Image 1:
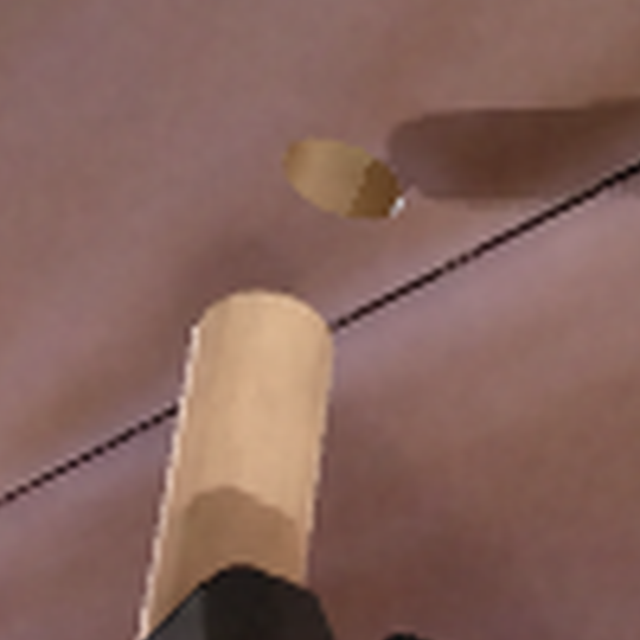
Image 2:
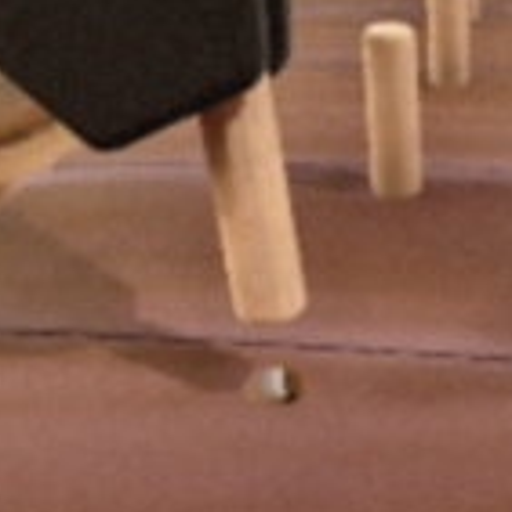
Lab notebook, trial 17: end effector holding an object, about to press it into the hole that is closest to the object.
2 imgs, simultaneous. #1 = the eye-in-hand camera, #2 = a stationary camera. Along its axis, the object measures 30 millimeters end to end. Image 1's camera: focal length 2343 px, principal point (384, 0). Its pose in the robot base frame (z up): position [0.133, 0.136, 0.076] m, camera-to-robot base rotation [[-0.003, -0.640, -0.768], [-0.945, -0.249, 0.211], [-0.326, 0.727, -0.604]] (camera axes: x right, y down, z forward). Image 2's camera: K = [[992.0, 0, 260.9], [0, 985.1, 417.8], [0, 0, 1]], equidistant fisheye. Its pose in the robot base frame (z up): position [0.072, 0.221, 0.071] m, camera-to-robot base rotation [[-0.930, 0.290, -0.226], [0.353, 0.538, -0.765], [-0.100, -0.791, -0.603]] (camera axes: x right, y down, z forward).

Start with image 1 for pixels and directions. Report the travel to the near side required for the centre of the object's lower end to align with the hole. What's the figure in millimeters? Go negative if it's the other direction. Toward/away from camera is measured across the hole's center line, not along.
0.5
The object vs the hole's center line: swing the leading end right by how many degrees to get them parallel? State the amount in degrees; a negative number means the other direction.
13
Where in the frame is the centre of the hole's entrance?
(342, 179)
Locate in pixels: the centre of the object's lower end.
(267, 322)
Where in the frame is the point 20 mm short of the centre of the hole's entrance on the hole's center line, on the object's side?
(160, 596)
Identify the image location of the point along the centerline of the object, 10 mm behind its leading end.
(231, 548)
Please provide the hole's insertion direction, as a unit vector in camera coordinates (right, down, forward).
[0.33, -0.73, 0.60]
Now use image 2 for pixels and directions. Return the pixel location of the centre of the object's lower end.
(272, 313)
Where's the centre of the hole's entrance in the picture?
(275, 386)
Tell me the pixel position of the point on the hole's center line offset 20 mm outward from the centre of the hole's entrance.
(249, 166)
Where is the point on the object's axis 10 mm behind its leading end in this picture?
(250, 192)
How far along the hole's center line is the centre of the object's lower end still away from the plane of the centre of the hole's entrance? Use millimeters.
7.4 mm
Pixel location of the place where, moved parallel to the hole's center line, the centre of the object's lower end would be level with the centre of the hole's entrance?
(281, 389)
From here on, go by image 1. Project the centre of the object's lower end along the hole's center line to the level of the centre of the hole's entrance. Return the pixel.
(329, 180)
